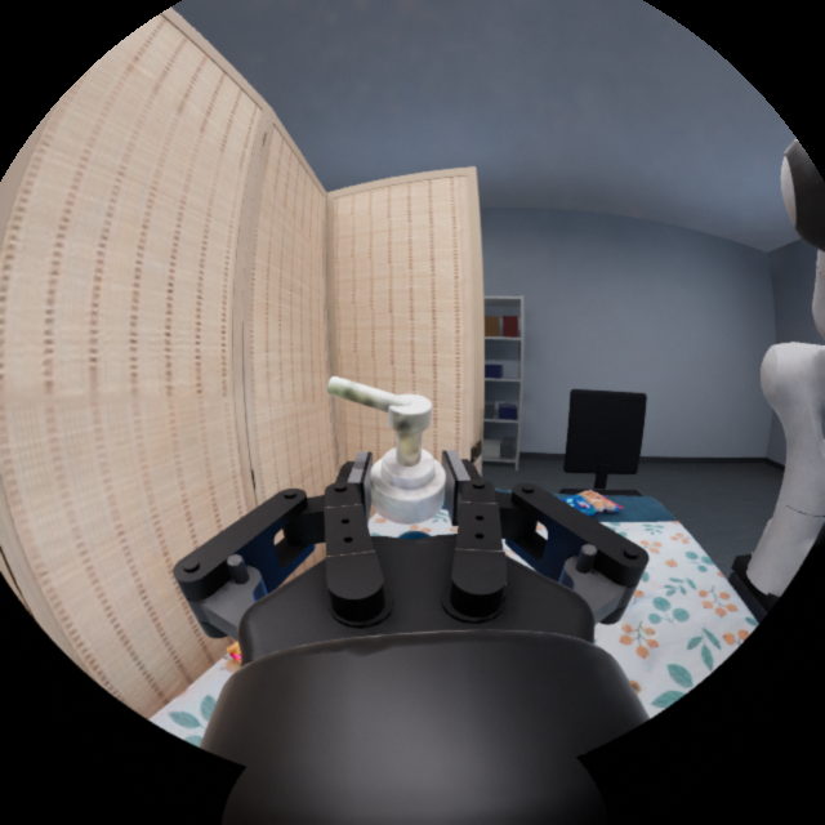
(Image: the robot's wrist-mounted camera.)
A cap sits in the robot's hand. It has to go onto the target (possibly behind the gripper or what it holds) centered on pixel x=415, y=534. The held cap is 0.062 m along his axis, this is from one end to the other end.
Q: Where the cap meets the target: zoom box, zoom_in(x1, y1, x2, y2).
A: zoom_in(310, 420, 470, 580)
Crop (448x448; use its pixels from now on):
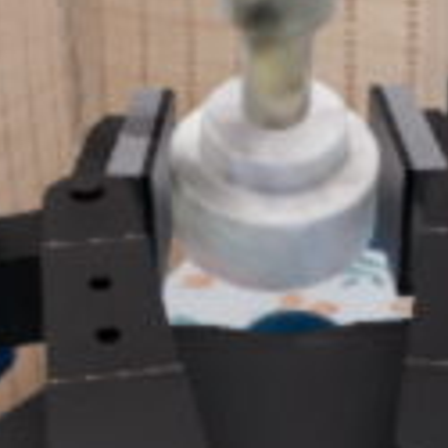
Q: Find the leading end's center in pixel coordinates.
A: (272, 219)
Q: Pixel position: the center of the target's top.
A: (295, 321)
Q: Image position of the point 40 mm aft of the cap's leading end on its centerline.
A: (278, 28)
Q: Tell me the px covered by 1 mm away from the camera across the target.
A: 2.7
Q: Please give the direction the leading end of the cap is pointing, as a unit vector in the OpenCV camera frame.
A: [-0.03, 0.88, 0.48]
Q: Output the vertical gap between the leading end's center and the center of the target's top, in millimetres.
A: 19 mm
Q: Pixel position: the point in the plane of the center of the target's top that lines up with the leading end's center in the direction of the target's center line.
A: (272, 313)
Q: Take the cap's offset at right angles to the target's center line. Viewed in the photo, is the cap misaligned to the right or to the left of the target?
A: Left
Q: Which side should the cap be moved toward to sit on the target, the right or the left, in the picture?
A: right
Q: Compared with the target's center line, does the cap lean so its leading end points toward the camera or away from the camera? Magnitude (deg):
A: Away, 20.1 degrees
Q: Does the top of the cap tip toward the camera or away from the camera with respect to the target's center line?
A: Toward
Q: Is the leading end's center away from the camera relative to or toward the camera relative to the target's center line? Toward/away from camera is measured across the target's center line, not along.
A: Away
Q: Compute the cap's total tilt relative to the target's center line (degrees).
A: 20.2 degrees
